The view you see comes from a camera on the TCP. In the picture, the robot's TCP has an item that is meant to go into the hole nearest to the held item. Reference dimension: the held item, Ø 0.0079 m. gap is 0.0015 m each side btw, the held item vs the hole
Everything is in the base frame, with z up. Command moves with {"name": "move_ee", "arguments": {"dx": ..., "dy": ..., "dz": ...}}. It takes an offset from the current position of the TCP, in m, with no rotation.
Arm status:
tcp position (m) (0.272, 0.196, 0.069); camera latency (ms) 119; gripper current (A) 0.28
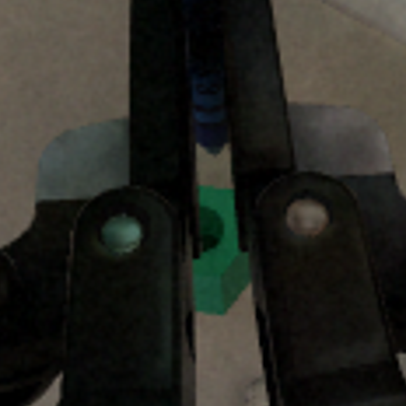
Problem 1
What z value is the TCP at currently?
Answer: 0.069

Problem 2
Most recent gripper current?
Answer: 0.28 A

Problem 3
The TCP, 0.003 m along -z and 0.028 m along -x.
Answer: {"name": "move_ee", "arguments": {"dx": -0.028, "dy": 0.000, "dz": -0.003}}
